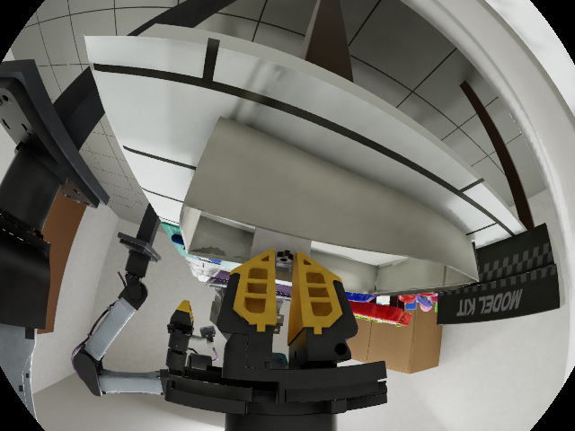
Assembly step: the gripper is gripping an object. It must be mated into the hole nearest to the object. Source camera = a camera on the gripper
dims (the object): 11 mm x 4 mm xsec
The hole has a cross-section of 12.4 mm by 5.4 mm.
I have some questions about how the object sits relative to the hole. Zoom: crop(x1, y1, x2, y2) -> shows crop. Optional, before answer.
crop(230, 210, 330, 310)
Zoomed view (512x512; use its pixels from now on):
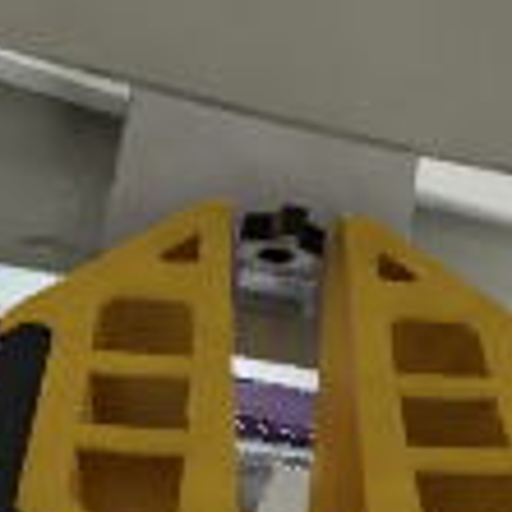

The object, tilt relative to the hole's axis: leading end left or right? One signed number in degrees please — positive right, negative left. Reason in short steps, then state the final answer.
Leading end at (264,260)
20 mm back along its center line: (288,227)
If it were straight, that would be at (287,229)
The difference has a component of 1.1 px right
At about 7.75 px/mm, that's 1.1 / 7.75 = 0.1 mm
Its rear end leans asin(0.1 / 20) = 0° that way
Answer: 0

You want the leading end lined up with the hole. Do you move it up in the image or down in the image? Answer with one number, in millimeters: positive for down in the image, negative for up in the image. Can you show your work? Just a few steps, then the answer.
Leading end at (264,260), hole at (278,293)
Gap along the axis ≈ 8.8 mm
Pushed straight in, it lands at (255,271)
Its miss has a component of 20.4 px up in the image
Scale that way ≈ 6.46 px/mm
Offset = 20.4 / 6.46 = 3.2 mm
Answer: +3.2

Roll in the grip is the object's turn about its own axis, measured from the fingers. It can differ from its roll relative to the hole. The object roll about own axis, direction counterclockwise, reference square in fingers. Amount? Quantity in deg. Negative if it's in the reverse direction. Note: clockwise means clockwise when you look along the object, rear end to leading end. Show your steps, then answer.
Across its leading end, its midline runs from (253,257) to (275,262)
Square in the fingers, that would run from (253,259) to (275,261)
So it's rolled about 7° clockwise
Answer: -7
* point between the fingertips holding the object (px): (278,233)
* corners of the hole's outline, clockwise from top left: (240,267), (320,283), (315,317), (234,302)
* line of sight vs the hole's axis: 13°
